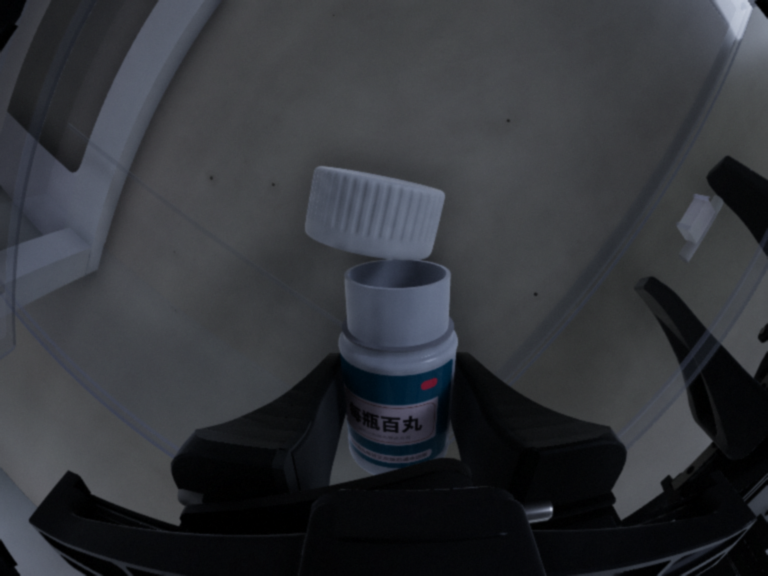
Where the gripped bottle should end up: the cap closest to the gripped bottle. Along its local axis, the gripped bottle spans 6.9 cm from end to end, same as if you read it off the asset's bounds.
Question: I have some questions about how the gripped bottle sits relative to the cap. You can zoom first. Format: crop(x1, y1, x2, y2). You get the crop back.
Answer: crop(230, 130, 550, 450)
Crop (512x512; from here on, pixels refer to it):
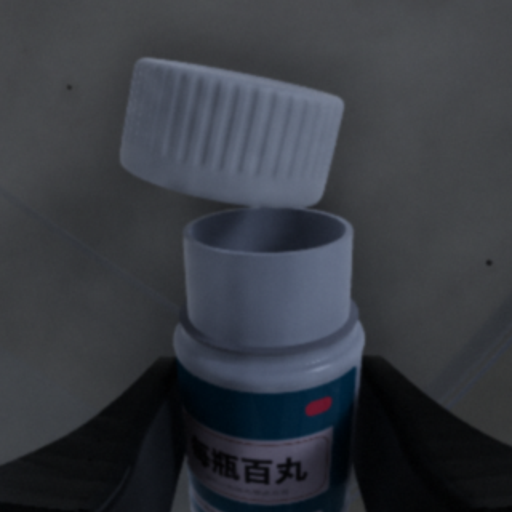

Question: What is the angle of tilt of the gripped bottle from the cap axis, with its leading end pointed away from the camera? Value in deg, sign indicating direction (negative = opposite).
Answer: 0

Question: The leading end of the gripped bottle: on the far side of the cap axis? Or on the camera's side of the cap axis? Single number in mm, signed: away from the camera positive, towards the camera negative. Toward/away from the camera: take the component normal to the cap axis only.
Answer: 1.9

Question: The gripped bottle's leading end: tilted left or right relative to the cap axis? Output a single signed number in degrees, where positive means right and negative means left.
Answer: -13

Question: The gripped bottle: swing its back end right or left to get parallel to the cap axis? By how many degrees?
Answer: 13° left

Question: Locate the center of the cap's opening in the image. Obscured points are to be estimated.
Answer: (221,175)

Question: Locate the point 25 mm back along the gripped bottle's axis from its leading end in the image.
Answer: (269,348)

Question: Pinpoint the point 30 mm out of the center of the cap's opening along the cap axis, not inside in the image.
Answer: (192,326)

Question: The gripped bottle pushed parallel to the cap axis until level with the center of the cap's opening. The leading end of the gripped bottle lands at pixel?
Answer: (277,185)

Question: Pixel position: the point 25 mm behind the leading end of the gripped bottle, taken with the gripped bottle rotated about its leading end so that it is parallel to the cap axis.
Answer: (240,345)
